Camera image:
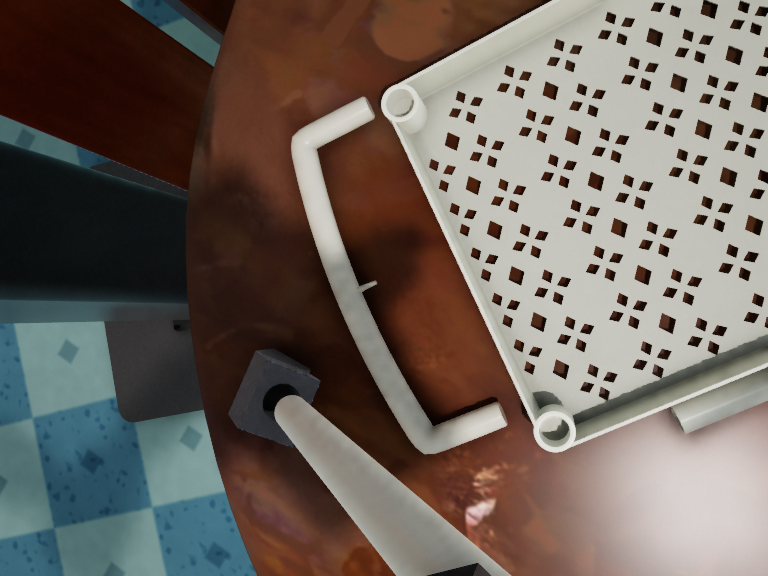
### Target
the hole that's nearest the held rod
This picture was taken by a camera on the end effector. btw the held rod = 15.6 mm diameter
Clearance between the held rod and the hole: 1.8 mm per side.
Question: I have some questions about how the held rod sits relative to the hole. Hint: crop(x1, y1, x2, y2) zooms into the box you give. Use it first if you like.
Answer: crop(230, 340, 350, 460)
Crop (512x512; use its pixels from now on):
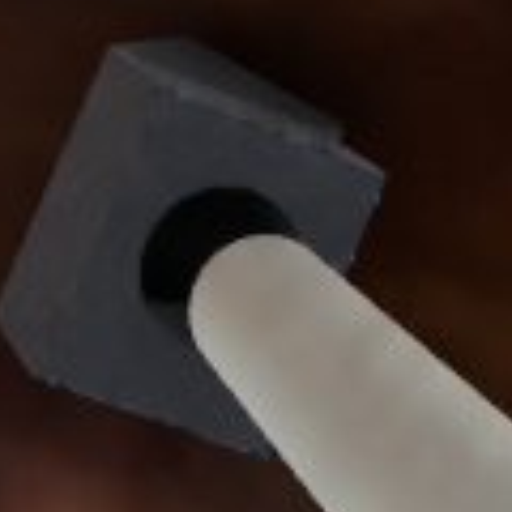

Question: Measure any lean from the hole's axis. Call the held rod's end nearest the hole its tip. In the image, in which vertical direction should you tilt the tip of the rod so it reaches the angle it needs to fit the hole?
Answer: Up

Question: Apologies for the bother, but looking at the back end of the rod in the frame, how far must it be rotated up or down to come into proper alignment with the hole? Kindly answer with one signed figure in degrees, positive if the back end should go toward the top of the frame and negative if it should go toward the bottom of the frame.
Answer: -4°

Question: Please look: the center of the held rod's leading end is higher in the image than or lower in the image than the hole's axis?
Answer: Higher

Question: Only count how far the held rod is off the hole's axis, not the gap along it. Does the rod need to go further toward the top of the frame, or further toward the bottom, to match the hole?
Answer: Further toward the bottom

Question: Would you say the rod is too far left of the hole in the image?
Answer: Yes

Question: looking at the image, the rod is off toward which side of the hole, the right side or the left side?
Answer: the left side

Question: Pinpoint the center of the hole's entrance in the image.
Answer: [221, 268]

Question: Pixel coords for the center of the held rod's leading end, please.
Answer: [262, 307]

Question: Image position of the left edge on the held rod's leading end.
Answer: [189, 313]

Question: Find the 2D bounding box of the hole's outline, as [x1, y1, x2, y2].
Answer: [139, 186, 302, 349]

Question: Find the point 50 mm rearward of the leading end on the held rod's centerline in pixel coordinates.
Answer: [349, 398]

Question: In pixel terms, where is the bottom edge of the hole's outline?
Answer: [222, 349]

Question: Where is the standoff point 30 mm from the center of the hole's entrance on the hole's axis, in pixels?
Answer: [282, 327]

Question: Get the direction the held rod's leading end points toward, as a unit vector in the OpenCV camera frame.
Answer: [-0.28, 0.00, 0.96]

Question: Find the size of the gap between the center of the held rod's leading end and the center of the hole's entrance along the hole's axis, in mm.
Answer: 30.3 mm

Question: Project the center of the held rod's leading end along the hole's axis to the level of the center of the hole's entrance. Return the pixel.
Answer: [202, 249]

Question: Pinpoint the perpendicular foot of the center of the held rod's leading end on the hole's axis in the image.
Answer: [283, 327]

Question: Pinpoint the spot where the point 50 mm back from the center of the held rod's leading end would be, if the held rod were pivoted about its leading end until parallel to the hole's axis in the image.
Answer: [388, 429]

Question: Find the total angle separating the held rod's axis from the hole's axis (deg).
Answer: 6°
